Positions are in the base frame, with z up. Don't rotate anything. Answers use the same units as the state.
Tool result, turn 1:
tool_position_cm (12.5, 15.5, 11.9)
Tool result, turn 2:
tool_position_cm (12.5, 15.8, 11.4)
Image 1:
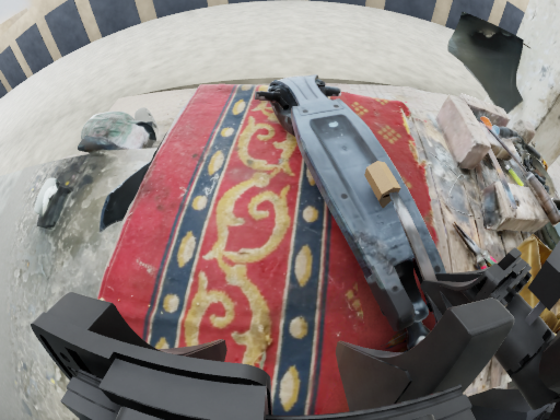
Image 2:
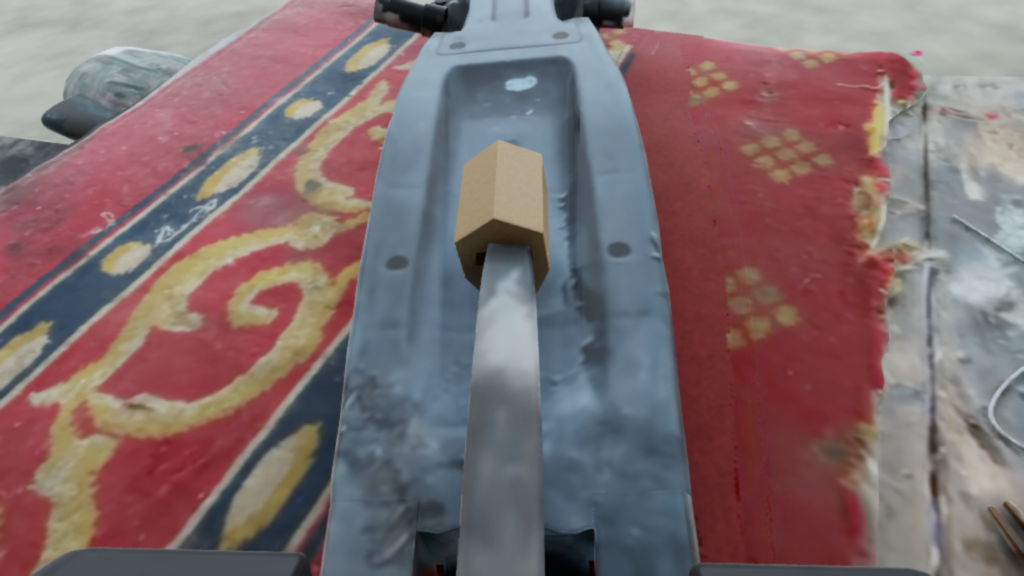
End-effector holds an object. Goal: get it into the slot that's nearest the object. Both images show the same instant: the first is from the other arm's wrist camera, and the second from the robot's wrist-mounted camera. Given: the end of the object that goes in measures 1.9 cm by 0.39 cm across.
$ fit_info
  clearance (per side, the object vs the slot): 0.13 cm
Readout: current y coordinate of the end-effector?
15.8
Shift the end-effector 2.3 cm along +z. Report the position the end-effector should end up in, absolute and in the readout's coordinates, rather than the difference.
(12.5, 15.8, 13.7)
